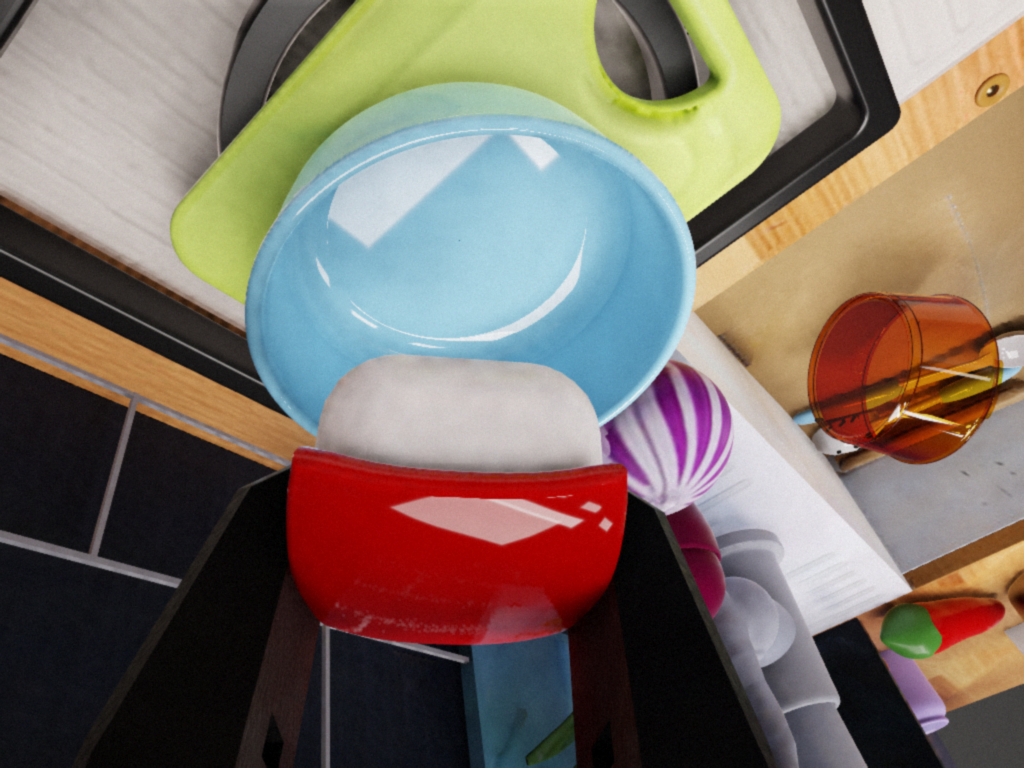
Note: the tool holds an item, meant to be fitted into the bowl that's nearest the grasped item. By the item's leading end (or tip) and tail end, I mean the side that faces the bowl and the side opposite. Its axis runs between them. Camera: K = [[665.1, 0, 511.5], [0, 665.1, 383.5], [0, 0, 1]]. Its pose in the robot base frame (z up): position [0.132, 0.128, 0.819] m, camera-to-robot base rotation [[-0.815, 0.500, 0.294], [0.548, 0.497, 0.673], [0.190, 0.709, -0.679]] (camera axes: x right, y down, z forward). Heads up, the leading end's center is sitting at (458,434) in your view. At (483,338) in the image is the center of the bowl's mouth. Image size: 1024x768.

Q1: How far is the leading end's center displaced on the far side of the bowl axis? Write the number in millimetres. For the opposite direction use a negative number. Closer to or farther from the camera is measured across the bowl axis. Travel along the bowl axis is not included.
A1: -1.6
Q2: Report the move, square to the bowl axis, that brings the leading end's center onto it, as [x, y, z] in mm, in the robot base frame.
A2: [-5.5, 4.8, 0.0]
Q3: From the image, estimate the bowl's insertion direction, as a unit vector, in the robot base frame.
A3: [0.00, 0.00, -1.00]
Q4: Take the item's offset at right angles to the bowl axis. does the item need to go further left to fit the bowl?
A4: no
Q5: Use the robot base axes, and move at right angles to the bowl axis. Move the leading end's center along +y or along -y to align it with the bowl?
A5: +y
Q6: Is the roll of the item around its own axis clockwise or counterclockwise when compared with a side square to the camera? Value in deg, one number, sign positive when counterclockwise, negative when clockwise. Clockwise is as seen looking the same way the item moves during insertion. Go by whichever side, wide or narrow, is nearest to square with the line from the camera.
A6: -1
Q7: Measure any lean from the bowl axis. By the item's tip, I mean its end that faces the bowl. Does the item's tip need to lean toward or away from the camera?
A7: It needs to lean away from the camera.
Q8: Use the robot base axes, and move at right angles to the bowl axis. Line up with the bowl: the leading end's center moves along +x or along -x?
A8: -x
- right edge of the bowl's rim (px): (685,296)
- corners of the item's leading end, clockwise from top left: (361,341), (570,355), (520,494), (381,487)
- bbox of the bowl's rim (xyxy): [260, 136, 685, 467]
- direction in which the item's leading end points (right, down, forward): [0.01, -0.86, 0.50]
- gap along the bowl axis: 21.3 mm
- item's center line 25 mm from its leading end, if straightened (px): (485,587)
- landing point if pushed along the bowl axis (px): (441,339)
